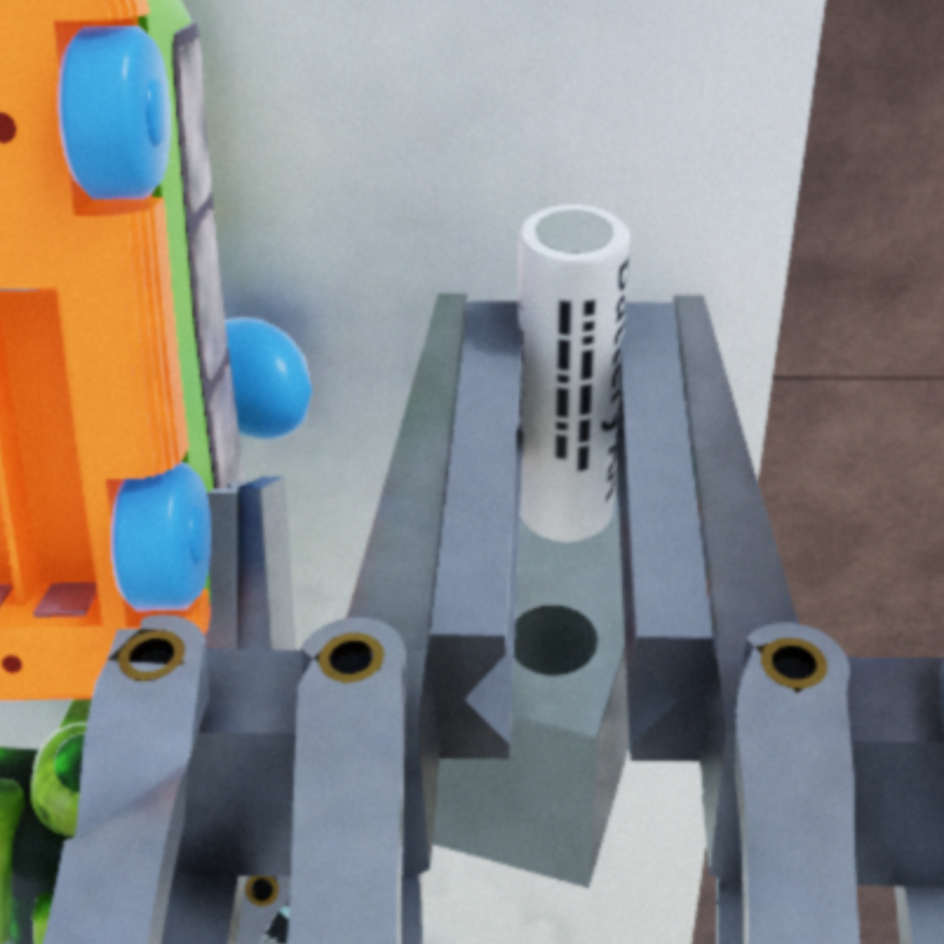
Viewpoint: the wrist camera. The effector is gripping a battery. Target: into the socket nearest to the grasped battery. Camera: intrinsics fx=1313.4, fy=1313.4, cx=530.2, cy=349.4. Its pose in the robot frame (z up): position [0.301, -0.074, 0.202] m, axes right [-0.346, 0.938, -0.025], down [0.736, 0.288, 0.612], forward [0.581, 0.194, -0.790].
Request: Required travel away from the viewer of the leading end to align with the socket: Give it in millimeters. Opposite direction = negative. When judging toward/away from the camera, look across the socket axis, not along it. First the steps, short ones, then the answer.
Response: Leading end at (565, 515), socket at (552, 639)
Gap along the axis ≈ 33.9 mm
Pushed straight in, it lands at (562, 662)
Its miss has a component of 22.9 px toward the viewer
Scale that way ≈ 4.77 px/mm
Offset = 22.9 / 4.77 = 4.8 mm
So: 4.8
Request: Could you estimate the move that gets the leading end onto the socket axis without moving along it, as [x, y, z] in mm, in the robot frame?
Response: [0.5, -1.5, -4.8]
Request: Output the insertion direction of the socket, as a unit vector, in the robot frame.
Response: [0.94, 0.34, 0.00]
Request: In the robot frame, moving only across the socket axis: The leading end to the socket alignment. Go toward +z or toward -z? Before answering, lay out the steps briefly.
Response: Move to the right ≈ -1.6 mm, along [-0.34, 0.94, 0.01]
Move away from the viewer ≈ 4.8 mm, along [0.00, 0.01, -1.00]
z: -1.6 × 0.01 + 4.8 × -1.0 = -4.8 mm
So: -z
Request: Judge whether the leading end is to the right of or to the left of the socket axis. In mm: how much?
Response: Right, 1.6 mm
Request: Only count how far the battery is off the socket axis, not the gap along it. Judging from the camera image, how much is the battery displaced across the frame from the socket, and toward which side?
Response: 1.6 mm toward the right
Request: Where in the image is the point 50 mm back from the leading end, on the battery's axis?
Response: (574, 231)
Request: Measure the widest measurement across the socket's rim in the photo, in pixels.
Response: 90 px
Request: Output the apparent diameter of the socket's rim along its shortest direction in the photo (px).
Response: 70 px
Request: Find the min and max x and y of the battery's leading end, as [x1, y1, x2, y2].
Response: [520, 484, 610, 548]
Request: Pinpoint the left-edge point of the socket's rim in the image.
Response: (507, 638)
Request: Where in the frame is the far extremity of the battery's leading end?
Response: (566, 484)
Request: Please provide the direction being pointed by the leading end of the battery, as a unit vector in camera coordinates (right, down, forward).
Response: [-0.01, 0.79, 0.61]
